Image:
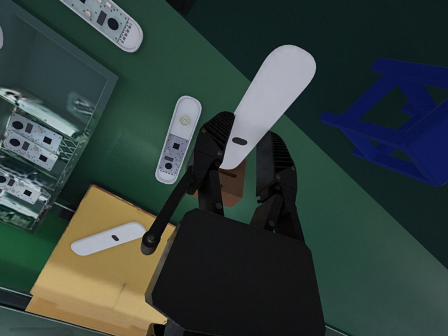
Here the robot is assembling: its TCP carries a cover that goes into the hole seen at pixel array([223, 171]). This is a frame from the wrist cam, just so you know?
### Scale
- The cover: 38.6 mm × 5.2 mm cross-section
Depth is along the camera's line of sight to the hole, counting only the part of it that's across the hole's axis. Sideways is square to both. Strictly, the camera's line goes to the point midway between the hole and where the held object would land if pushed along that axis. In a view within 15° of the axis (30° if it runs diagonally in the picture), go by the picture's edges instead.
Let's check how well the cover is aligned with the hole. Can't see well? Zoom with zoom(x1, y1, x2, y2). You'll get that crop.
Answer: zoom(180, 70, 310, 200)
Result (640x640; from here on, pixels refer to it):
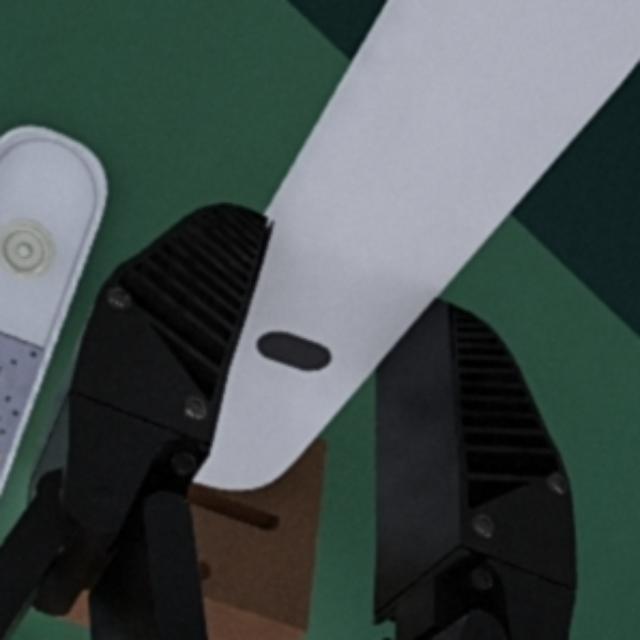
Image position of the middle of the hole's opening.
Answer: (213, 502)
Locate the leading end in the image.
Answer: (196, 478)
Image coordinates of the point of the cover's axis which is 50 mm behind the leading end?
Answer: (276, 366)
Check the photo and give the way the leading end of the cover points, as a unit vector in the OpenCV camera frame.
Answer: [-0.38, 0.49, 0.79]
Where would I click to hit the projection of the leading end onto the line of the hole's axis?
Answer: (218, 495)
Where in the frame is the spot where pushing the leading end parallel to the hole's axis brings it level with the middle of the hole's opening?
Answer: (190, 485)
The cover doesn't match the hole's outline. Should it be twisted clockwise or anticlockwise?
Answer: clockwise
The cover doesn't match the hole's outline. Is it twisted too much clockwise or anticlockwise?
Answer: anticlockwise
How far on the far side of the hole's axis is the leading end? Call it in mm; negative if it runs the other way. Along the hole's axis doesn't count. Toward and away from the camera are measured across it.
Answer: 0
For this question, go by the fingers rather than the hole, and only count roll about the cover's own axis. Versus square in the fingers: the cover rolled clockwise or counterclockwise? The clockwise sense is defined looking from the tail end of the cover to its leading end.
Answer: counterclockwise
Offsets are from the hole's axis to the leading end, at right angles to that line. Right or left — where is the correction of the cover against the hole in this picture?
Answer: Right
